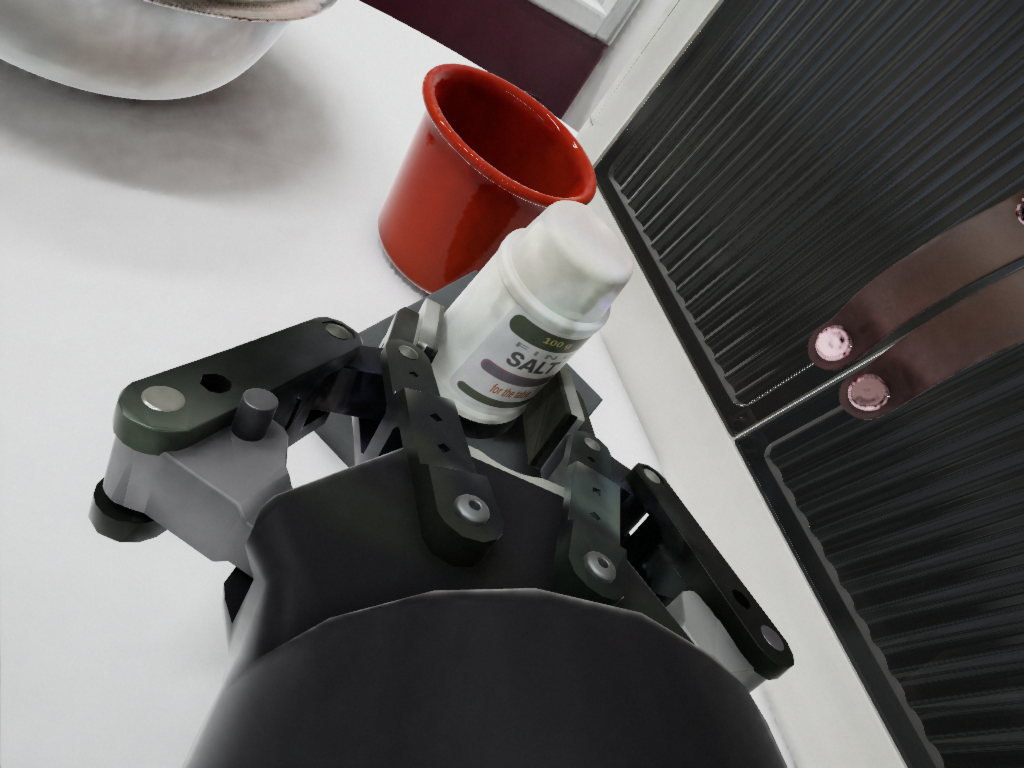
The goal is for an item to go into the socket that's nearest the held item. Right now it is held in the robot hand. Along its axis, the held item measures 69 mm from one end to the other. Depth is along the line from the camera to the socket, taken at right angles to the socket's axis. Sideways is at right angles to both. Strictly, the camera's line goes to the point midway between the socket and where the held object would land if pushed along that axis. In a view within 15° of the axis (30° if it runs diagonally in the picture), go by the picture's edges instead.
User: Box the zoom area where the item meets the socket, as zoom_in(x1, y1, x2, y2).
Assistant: zoom_in(280, 200, 640, 560)
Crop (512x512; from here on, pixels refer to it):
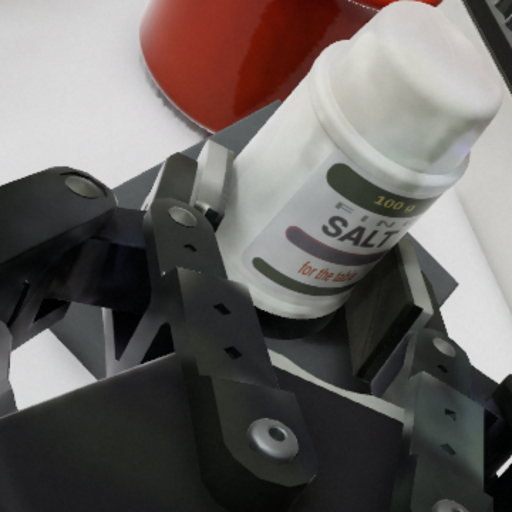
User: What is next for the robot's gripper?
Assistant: Move the item 0.6 mm right. Then slide it straight in.
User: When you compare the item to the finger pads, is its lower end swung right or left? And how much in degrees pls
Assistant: Left, 3 degrees
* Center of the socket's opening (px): (265, 260)
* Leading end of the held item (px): (278, 241)
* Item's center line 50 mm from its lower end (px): (392, 110)
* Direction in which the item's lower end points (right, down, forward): [-0.51, 0.52, 0.68]
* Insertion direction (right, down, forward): [-0.51, 0.53, 0.68]
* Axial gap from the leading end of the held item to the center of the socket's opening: 8.3 mm
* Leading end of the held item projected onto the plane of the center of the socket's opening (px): (263, 259)
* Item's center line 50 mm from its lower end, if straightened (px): (391, 107)
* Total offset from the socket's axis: 0.6 mm
